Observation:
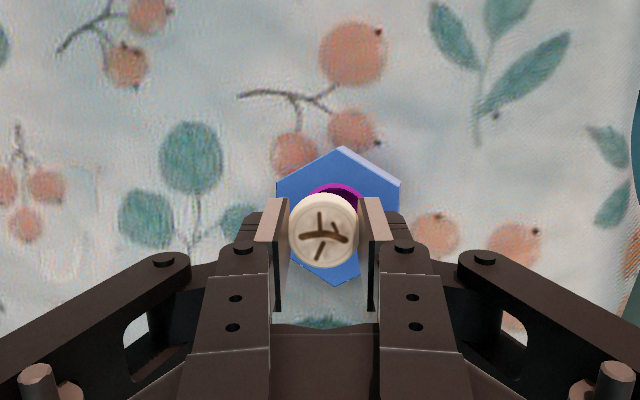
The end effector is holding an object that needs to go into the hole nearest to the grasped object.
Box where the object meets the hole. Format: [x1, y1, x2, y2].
[260, 140, 390, 270]
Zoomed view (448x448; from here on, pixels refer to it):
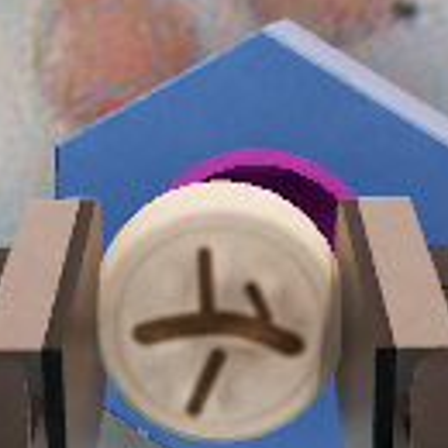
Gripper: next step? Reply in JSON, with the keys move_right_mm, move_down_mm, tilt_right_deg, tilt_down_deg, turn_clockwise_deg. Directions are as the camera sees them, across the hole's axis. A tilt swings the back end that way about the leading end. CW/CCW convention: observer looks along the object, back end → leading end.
{"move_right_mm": -0.7, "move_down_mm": 3.5, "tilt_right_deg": -11, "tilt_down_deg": -5, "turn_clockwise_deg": 0}
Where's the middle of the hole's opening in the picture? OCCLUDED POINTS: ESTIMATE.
(259, 274)
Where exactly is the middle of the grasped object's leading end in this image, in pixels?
(219, 295)
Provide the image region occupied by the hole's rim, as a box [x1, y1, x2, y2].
[152, 164, 369, 381]
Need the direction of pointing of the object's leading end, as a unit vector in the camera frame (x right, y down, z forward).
[0.01, -0.25, 0.97]
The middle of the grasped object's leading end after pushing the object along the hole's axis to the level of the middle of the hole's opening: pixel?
(265, 245)
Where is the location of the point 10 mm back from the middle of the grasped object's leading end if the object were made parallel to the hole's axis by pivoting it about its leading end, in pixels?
(198, 318)
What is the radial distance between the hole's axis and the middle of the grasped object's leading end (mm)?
3.6
